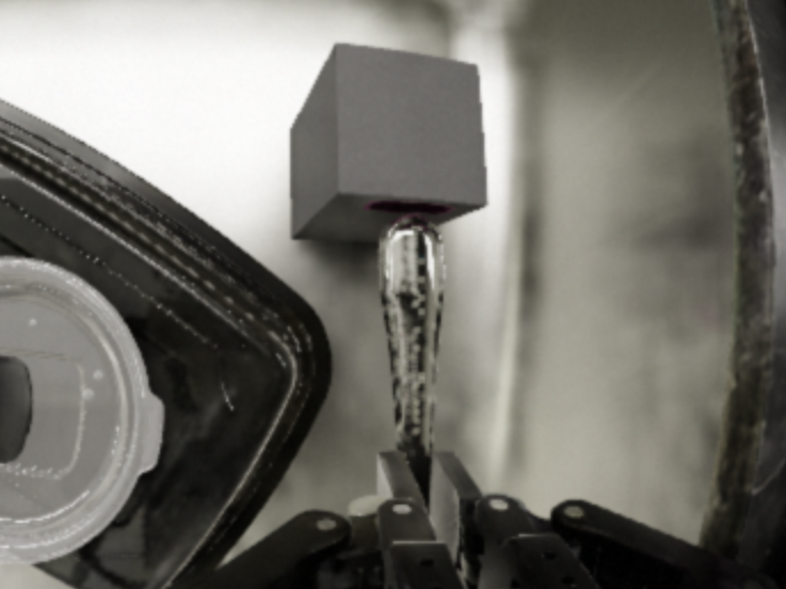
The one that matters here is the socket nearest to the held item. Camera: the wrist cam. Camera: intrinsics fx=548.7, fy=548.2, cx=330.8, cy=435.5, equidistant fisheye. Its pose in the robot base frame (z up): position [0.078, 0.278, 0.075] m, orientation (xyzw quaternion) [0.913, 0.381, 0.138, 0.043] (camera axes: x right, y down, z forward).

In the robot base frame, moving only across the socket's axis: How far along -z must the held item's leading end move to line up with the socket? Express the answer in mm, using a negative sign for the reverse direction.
-4
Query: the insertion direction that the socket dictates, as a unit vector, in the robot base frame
[-0.74, 0.67, 0.00]
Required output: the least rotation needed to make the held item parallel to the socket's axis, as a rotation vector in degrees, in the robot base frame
[0, 0, -1]
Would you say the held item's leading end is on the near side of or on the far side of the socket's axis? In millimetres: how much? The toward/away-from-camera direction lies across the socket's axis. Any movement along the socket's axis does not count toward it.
Hard to tell from this view: somewhere between 1 mm to the far side and 15 mm to the far side. I'd look again from closer, or from another side.
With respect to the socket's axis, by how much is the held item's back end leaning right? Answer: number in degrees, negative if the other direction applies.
+1
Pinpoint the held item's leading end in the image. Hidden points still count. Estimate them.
[410, 216]
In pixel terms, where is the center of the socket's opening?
[410, 207]
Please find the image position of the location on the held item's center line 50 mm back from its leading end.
[414, 377]
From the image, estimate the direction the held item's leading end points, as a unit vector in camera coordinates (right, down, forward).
[-0.03, -0.98, -0.20]
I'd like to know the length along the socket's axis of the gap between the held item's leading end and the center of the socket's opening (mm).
2 mm
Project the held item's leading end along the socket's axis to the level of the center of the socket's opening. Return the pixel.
[410, 210]
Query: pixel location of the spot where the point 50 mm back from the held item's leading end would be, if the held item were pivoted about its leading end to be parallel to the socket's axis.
[412, 377]
